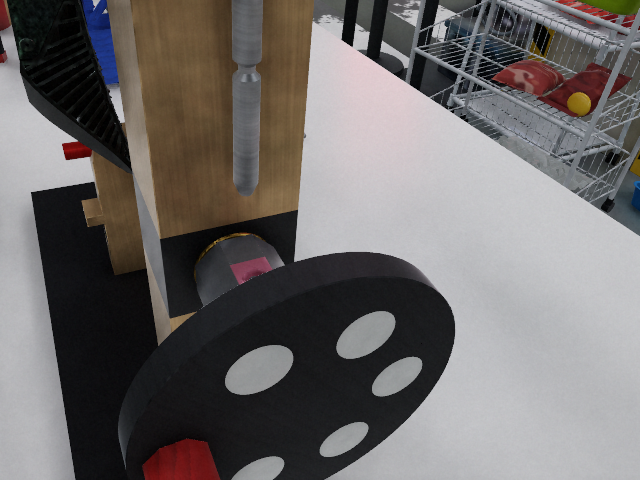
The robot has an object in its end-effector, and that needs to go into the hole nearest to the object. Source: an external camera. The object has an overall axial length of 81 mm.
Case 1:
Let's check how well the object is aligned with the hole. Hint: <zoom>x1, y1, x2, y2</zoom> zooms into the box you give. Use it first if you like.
<zoom>40, 0, 360, 320</zoom>
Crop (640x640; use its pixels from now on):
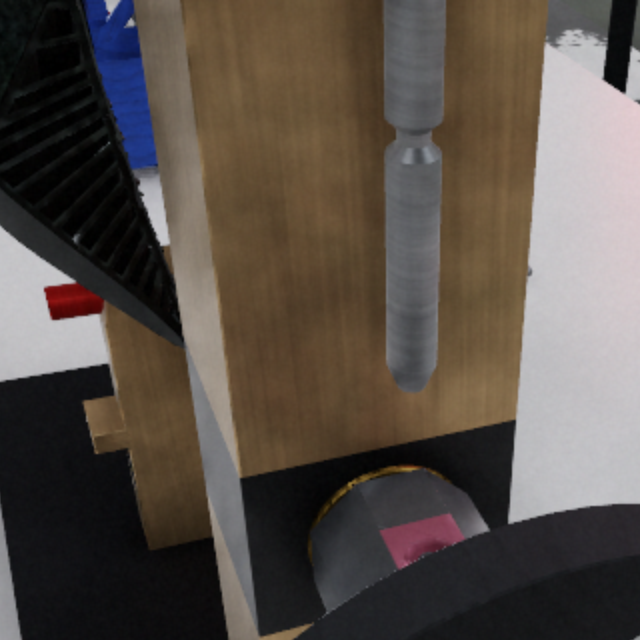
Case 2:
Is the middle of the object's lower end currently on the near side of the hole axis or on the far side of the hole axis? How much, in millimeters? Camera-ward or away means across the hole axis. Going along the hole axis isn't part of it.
Near side, 2.0 mm
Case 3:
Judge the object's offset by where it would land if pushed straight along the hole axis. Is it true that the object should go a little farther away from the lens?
Yes
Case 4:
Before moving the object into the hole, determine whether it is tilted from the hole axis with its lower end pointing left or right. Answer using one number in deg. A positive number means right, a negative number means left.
0
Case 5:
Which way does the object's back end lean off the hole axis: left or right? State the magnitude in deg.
0°
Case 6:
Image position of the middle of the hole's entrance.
(434, 557)
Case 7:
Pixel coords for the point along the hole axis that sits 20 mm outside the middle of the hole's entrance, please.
(437, 447)
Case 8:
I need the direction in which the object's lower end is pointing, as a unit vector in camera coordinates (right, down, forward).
[-0.09, 0.76, 0.64]
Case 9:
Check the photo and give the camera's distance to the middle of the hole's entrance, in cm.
16.2 cm
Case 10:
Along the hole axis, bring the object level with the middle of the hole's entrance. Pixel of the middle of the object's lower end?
(411, 567)
